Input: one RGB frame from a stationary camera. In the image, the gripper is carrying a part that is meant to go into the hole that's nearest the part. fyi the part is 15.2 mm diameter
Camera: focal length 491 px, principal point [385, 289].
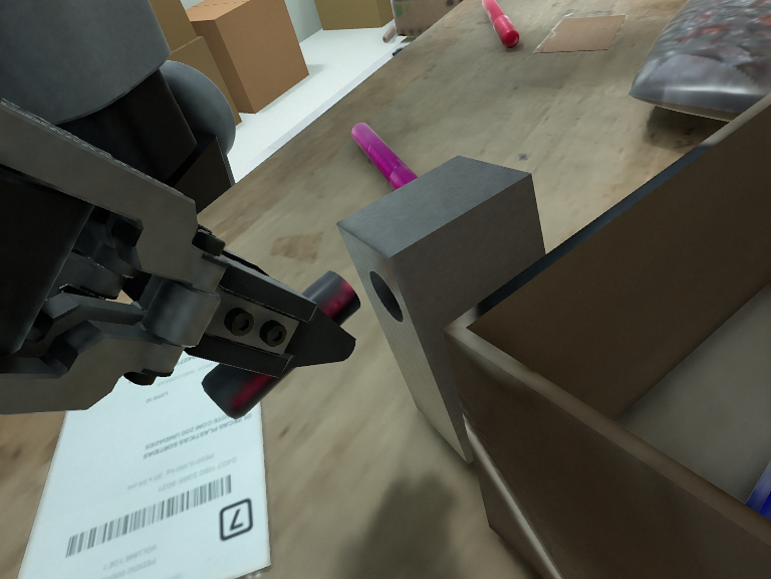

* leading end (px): [342, 290]
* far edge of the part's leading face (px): [336, 295]
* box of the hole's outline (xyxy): [369, 270, 403, 322]
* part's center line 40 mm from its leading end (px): [241, 380]
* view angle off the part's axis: 70 deg
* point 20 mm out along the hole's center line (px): [330, 331]
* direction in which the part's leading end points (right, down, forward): [0.67, -0.63, 0.40]
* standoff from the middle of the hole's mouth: 9.4 mm
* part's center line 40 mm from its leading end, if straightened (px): [226, 359]
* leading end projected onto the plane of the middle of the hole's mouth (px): [368, 274]

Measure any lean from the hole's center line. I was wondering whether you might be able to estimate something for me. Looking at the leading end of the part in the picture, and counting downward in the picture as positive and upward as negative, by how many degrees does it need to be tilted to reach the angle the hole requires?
+11°

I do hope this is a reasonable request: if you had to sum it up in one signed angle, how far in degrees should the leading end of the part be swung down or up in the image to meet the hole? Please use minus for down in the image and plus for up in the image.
-11°

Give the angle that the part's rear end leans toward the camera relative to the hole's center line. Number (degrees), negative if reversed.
10

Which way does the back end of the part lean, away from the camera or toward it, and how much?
Toward the camera, 10 degrees.

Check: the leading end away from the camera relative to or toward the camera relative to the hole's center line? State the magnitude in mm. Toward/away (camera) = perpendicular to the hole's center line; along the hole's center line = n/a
away, 5.2 mm

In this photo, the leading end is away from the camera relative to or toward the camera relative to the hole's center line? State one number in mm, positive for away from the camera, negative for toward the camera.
5.2
